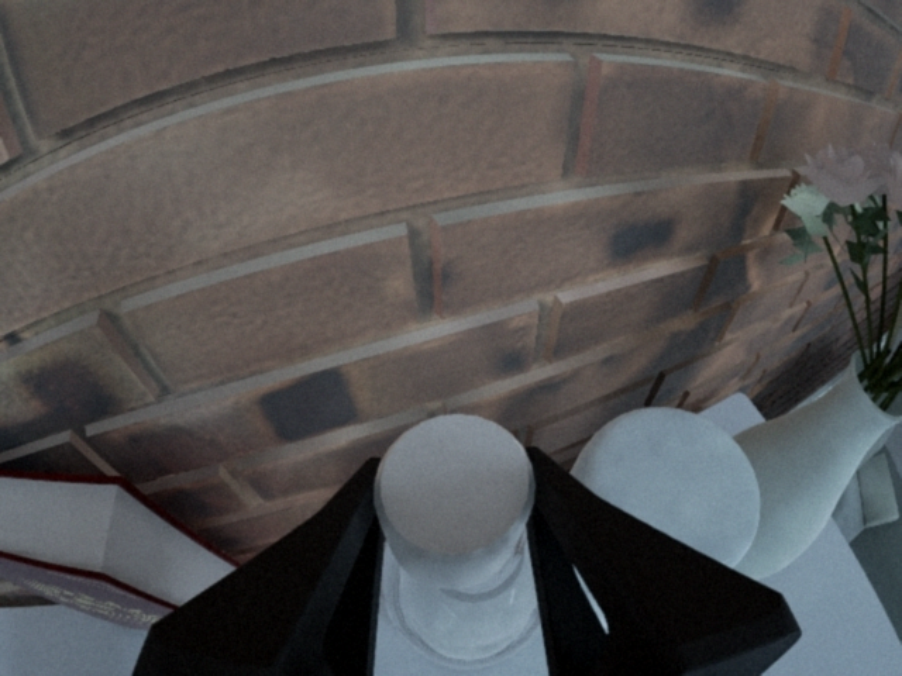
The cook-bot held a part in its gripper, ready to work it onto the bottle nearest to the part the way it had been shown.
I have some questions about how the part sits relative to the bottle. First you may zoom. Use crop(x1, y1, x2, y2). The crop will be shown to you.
crop(310, 420, 540, 650)
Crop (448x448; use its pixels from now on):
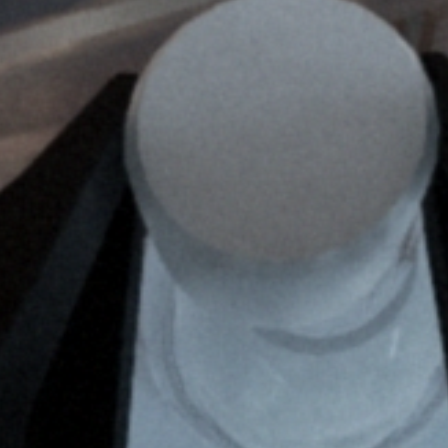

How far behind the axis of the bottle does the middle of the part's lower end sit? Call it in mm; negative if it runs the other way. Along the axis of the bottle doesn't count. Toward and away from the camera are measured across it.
-5

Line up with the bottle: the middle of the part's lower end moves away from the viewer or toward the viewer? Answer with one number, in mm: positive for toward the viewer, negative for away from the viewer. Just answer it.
-5

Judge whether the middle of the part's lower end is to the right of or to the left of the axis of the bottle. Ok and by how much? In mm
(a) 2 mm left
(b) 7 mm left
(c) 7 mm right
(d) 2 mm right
b

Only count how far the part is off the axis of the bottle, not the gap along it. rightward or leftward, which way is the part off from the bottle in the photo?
leftward

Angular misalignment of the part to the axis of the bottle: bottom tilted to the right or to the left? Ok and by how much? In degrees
Left, 1 degree

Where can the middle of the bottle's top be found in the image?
(325, 214)

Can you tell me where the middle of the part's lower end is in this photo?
(279, 200)

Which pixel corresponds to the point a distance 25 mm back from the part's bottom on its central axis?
(281, 133)

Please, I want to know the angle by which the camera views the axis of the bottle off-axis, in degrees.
18 degrees

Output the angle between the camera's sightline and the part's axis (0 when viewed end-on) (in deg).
18 degrees

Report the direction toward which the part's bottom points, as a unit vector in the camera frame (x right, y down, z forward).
[0.00, 0.67, 0.74]

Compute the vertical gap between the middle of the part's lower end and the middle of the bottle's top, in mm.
21 mm

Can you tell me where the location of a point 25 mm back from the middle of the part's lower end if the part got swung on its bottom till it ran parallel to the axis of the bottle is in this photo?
(277, 131)

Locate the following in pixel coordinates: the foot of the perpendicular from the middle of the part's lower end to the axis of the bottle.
(331, 171)

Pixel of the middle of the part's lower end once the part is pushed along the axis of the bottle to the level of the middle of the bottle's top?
(281, 240)
